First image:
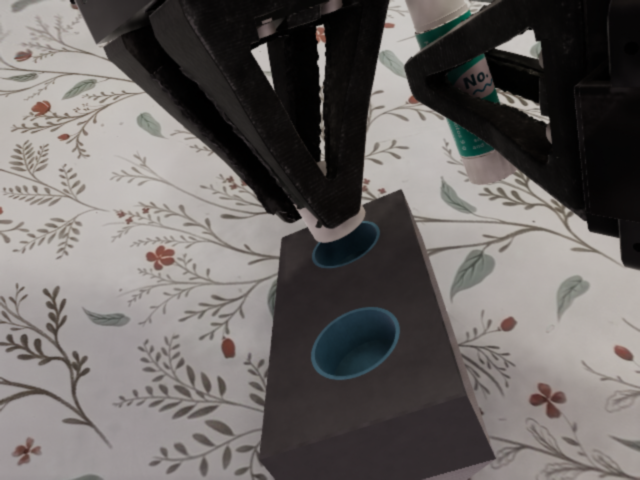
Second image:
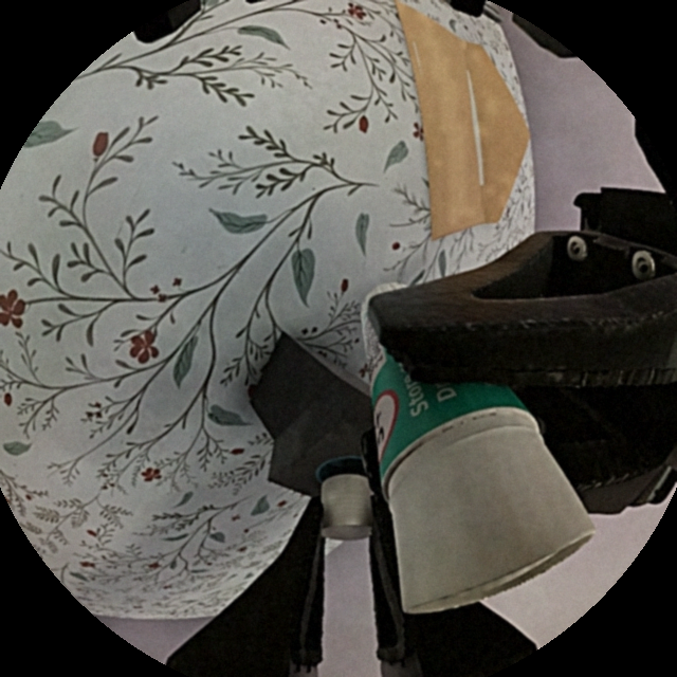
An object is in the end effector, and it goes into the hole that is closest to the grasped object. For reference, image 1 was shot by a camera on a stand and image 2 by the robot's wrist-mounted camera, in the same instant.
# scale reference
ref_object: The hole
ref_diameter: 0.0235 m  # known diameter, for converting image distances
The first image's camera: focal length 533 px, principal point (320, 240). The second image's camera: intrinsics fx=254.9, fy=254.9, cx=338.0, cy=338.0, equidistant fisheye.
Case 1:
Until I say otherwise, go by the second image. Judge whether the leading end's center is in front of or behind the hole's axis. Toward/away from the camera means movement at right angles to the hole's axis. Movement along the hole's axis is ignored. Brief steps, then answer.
The second image: leading end at (347, 486), hole at (347, 474)
The first image: leading end at (339, 224), hole at (345, 243)
Let g be the gap along the axis, d the offset away from the second image's camera, and s the offset to the right in the second image
s ≈ -0.3 mm
In the second image it looks 5.0 mm out along the axis: 0.84 g + 0.54 d = 5.0
In the first image it looks 1.4 mm across the axis (right is positive): -0.85 d + 0.53 s = 1.4
Solving: g = 7.1 mm, d = -1.8 mm
Answer: in front
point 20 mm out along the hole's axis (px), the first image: (321, 197)
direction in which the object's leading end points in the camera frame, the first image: [0.47, 0.77, 0.44]
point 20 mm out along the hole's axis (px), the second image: (351, 516)
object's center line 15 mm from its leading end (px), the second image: (348, 520)
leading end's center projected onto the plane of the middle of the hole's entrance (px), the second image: (346, 472)
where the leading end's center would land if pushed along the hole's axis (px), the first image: (347, 240)
